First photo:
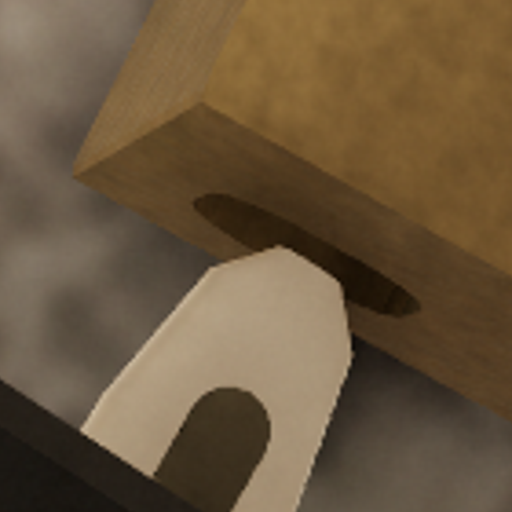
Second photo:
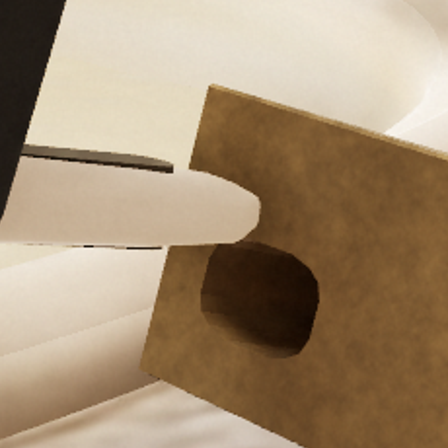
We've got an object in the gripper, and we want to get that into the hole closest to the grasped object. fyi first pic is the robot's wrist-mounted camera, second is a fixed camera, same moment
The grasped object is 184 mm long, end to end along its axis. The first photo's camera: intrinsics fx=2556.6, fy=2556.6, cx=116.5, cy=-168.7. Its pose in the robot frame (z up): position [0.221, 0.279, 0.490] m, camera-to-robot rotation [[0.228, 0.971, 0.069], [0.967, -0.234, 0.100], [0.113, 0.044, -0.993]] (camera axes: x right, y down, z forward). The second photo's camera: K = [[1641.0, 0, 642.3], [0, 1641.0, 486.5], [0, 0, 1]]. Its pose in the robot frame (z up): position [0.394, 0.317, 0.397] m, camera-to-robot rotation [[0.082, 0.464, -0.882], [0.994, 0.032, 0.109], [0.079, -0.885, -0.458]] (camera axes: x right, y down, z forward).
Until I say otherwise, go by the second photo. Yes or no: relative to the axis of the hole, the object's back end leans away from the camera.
yes
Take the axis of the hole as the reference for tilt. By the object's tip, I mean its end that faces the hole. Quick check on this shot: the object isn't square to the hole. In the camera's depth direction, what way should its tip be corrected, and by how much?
Away from the camera, 5°
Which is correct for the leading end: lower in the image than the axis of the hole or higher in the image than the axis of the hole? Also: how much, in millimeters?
higher, 7.3 mm
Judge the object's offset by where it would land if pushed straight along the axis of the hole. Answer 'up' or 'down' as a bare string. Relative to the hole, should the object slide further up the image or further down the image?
down
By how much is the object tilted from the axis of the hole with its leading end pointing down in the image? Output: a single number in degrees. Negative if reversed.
-7
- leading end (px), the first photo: (308, 266)
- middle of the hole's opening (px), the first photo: (306, 256)
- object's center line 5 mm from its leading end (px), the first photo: (262, 343)
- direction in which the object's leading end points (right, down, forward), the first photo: [0.52, -0.81, 0.26]
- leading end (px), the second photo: (245, 209)
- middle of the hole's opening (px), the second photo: (257, 297)
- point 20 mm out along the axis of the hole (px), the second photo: (62, 266)
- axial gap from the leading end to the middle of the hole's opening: 2.5 mm
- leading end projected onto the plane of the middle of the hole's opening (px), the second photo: (266, 213)
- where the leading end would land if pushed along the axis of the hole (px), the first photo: (325, 227)
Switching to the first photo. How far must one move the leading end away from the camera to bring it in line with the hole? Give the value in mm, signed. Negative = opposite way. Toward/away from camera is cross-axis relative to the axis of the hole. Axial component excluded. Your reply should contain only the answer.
7.3
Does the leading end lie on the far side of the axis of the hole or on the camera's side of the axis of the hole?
camera's side
